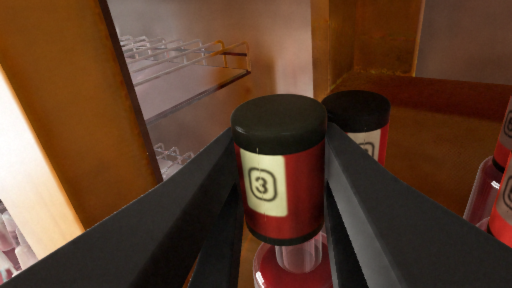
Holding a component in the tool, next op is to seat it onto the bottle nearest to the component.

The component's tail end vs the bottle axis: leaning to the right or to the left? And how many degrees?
right, 1°

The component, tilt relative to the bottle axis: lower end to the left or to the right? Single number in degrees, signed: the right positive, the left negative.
-1

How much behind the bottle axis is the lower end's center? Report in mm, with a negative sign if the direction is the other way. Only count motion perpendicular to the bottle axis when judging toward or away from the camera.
1.5

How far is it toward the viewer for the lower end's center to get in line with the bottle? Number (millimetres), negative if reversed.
1.5
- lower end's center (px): (284, 216)
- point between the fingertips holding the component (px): (281, 143)
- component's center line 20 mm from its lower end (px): (280, 154)
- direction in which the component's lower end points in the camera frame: [0.09, 0.87, 0.49]
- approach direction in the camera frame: [0.11, 0.86, 0.50]
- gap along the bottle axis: 2.3 mm
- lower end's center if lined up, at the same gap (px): (296, 219)
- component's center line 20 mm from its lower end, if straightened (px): (279, 154)
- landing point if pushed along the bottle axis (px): (285, 222)
